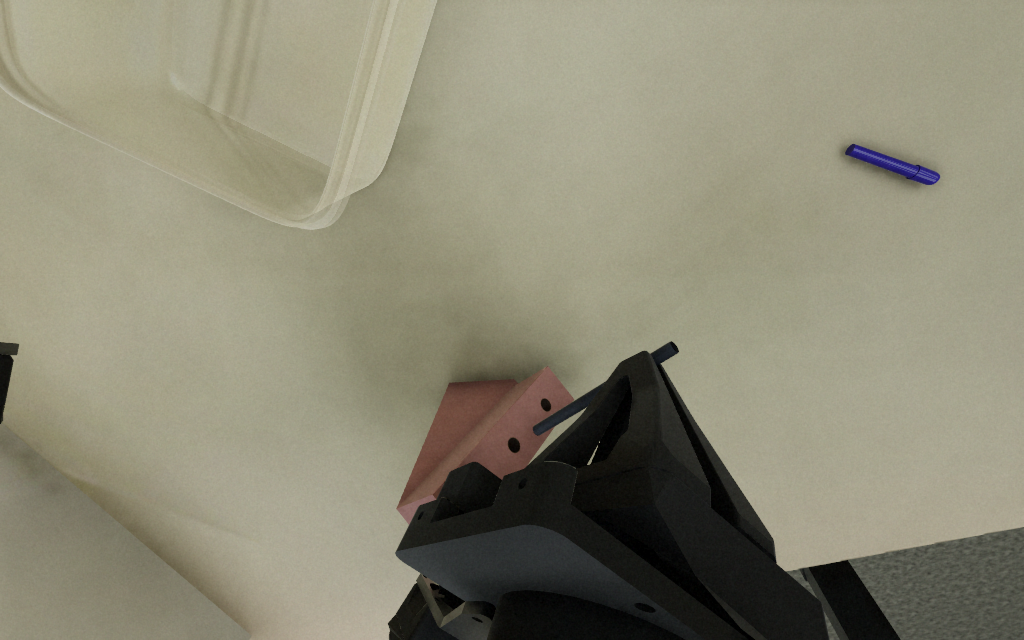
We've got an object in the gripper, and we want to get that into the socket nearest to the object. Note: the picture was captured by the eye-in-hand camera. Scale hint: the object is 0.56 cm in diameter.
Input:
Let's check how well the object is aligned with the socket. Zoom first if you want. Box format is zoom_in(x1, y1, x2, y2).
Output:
zoom_in(480, 350, 600, 470)
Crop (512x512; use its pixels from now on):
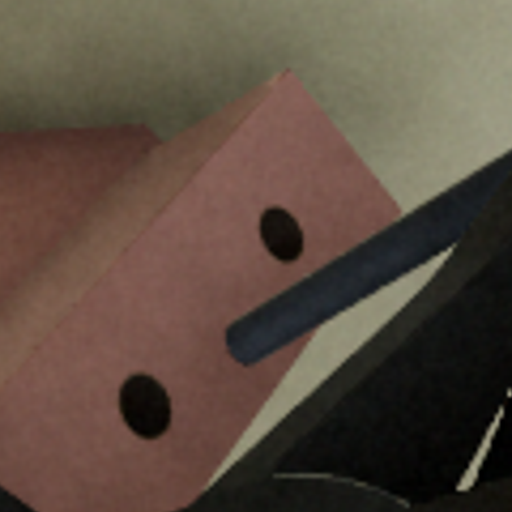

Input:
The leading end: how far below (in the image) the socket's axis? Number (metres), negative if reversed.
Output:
-0.0020

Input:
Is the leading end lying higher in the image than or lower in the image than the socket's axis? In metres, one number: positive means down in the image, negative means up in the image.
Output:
-0.0020

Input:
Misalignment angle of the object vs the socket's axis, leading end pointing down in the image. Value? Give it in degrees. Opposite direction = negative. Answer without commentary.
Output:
5

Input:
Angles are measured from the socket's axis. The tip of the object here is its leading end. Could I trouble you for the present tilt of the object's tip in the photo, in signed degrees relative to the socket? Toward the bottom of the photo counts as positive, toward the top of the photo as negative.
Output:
+5°

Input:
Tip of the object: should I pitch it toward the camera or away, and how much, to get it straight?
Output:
Away, 8°

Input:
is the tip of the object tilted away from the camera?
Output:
no

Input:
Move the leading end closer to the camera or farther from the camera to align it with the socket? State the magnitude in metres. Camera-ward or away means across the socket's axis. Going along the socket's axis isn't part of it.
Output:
Farther, 0.0039 m

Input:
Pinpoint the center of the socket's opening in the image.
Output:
(145, 405)

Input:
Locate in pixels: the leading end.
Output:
(240, 344)

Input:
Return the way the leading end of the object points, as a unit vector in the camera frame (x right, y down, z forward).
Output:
[-0.64, 0.55, 0.53]

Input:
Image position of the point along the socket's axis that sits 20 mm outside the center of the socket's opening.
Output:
(241, 363)

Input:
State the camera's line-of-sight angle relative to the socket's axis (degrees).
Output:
40°

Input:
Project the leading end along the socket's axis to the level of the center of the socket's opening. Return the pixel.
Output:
(117, 400)

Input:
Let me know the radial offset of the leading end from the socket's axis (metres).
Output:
0.0044 m
